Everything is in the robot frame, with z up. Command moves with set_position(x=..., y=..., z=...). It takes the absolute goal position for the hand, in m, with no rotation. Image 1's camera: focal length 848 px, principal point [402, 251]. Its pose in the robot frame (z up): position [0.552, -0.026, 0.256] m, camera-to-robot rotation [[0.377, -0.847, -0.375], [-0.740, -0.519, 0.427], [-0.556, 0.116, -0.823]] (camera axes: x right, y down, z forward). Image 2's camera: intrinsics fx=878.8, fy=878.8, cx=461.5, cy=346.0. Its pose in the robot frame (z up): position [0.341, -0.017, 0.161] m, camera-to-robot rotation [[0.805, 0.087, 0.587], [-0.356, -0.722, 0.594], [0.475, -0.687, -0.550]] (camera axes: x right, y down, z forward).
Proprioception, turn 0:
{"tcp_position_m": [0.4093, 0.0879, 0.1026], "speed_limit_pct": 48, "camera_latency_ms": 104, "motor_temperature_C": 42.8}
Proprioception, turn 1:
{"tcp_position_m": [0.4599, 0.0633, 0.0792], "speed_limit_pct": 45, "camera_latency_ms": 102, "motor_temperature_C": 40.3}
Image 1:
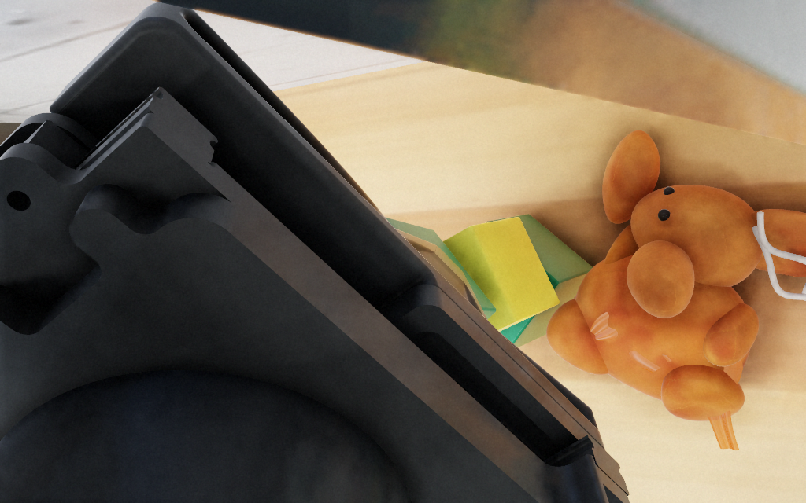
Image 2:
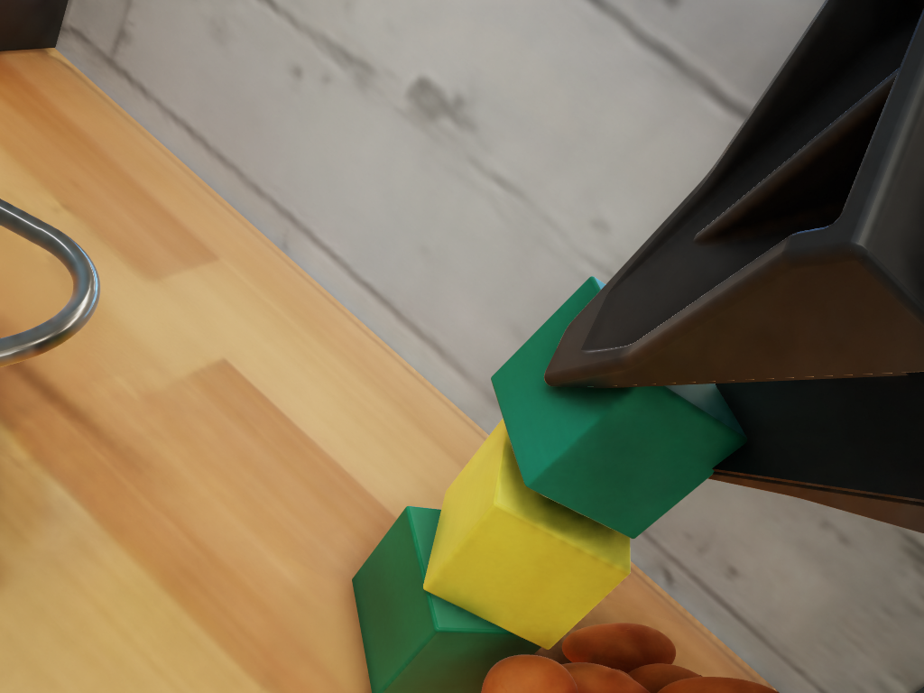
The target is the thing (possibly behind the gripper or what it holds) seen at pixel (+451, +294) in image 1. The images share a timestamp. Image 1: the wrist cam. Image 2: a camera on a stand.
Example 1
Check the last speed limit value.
45%
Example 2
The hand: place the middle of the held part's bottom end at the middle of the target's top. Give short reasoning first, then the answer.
Now at [0.4599, 0.0633, 0.0792]
Move by [0.0042, -0.0030, -0.0049]
x: 0.4599 + 0.0042 = 0.4641
y: 0.0633 - 0.0030 = 0.0603
z: 0.0792 - 0.0049 = 0.0743
Final answer: set_position(x=0.4641, y=0.0603, z=0.0743)
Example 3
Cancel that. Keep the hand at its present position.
set_position(x=0.4599, y=0.0633, z=0.0792)
